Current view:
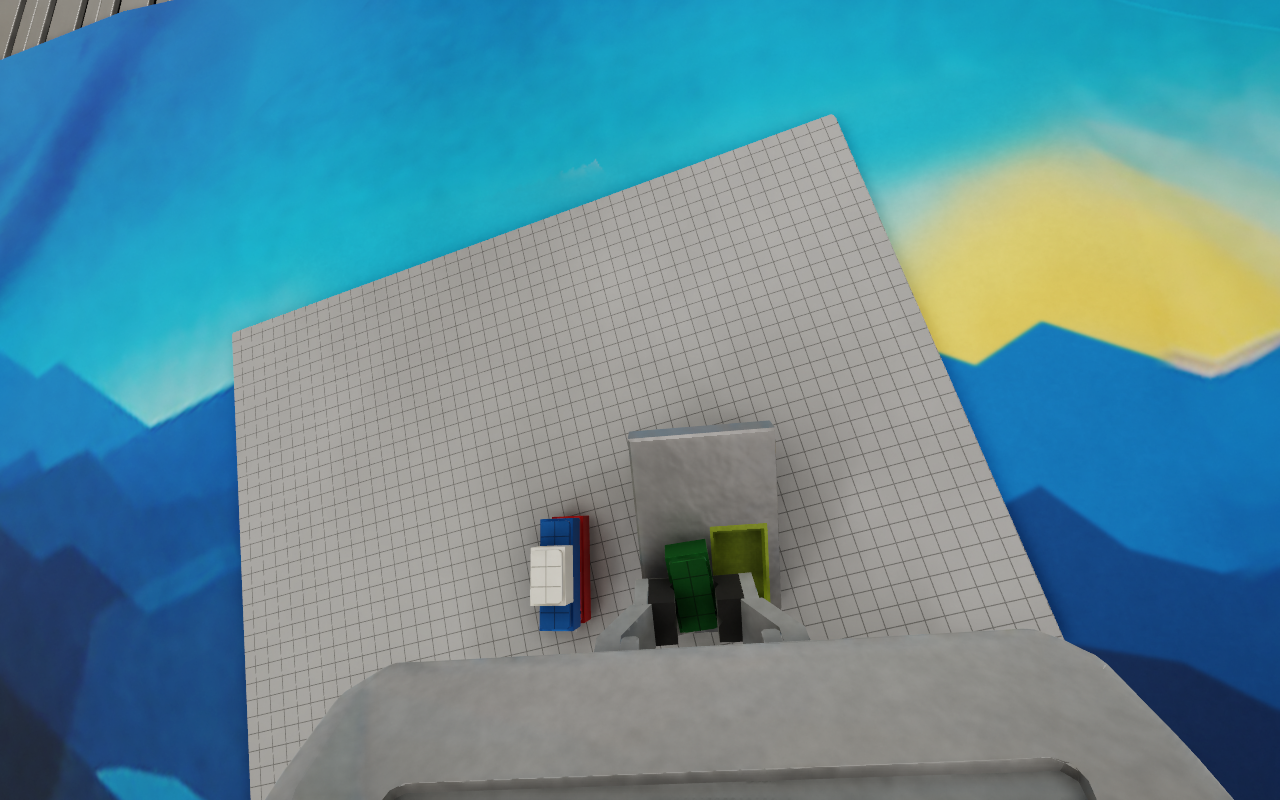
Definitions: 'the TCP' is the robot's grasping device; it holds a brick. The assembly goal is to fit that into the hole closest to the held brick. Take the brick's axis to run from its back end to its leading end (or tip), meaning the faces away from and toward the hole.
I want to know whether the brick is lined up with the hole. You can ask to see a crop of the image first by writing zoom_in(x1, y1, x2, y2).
zoom_in(550, 440, 830, 720)
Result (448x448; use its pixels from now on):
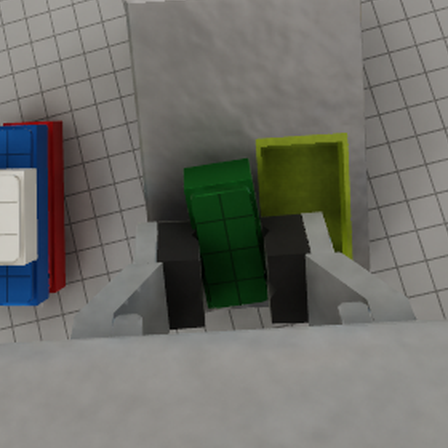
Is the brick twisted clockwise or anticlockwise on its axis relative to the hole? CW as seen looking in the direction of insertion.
anticlockwise
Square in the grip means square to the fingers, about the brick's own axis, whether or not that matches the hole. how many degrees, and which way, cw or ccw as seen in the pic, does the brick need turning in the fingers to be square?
6° cw
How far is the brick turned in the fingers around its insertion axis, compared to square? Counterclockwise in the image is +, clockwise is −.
6°
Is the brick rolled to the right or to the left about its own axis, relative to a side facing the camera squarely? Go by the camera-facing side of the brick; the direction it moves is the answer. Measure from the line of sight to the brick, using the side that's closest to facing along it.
left
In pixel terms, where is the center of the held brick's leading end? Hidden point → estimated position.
(227, 221)
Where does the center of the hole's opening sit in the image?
(305, 210)
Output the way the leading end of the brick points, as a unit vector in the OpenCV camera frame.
[0.04, -0.22, 0.97]
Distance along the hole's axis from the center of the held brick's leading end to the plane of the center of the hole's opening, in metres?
0.0015 m
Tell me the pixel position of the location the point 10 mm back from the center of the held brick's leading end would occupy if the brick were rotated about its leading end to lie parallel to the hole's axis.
(229, 246)
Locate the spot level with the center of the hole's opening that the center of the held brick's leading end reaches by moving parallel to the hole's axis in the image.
(226, 218)
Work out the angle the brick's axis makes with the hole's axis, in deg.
0
